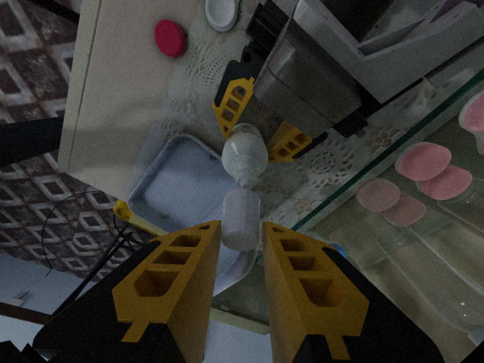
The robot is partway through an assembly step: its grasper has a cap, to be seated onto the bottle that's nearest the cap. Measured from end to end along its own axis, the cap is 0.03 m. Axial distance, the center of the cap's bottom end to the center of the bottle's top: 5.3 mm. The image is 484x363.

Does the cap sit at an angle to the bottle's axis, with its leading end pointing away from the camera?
No

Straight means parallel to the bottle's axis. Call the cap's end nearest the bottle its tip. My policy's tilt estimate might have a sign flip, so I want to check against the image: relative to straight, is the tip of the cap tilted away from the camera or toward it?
The tip is tilted toward the camera.

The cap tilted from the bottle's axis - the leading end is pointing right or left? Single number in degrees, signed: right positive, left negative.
1

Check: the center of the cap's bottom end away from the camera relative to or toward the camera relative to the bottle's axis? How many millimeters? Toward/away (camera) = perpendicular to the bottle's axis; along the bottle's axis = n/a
Away, 8.1 mm

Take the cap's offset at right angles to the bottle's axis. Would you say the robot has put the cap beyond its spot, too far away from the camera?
Yes
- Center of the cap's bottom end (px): x=241, y=201
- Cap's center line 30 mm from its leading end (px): x=240, y=241
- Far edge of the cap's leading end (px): x=242, y=213
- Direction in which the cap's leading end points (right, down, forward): [0.03, -0.61, 0.79]
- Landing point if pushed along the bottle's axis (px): x=241, y=197
